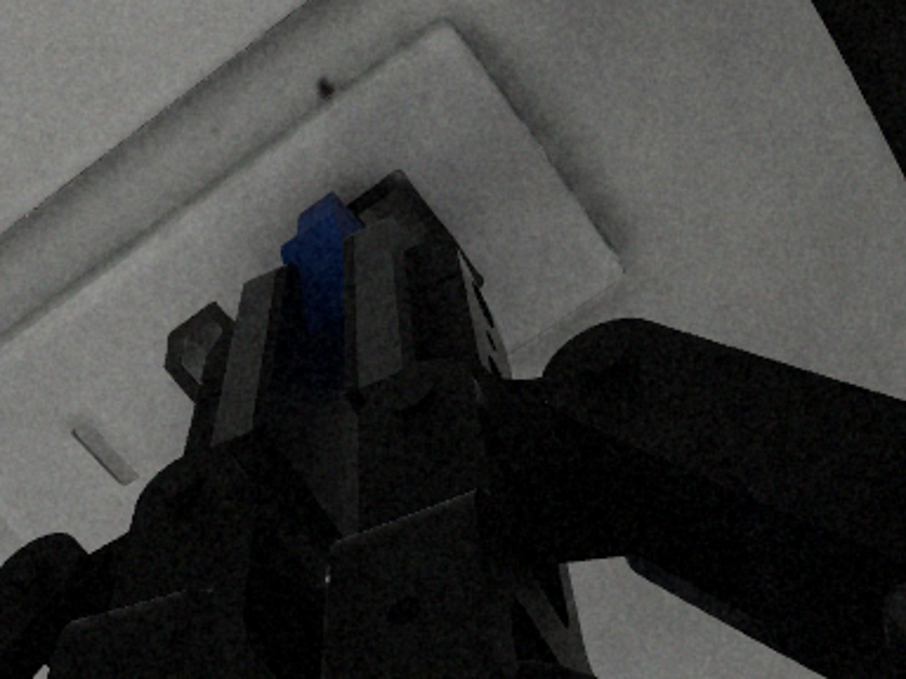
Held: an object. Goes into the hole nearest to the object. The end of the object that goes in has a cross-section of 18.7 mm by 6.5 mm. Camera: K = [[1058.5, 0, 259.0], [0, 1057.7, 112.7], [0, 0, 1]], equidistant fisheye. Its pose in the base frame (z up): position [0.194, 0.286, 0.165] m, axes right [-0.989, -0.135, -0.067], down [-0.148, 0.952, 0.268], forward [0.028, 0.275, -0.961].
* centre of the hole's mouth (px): (413, 249)
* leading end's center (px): (353, 246)
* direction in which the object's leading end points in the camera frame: [0.07, -0.38, 0.92]
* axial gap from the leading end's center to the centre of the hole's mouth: 3.0 mm
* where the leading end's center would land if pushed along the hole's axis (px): (353, 238)
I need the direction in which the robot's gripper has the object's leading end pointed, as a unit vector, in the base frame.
[0.01, -0.11, -0.99]
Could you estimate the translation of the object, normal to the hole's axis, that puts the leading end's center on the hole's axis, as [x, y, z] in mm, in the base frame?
[-9.5, 0.3, 0.0]
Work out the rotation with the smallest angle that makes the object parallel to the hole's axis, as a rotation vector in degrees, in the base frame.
[7, 1, 0]
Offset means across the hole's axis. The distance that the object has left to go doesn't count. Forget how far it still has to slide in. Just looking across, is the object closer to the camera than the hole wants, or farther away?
closer
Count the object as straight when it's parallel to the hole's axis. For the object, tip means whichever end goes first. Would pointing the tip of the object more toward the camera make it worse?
Yes
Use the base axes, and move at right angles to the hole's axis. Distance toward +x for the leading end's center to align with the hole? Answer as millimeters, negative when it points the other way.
-9.5
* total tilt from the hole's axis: 7°
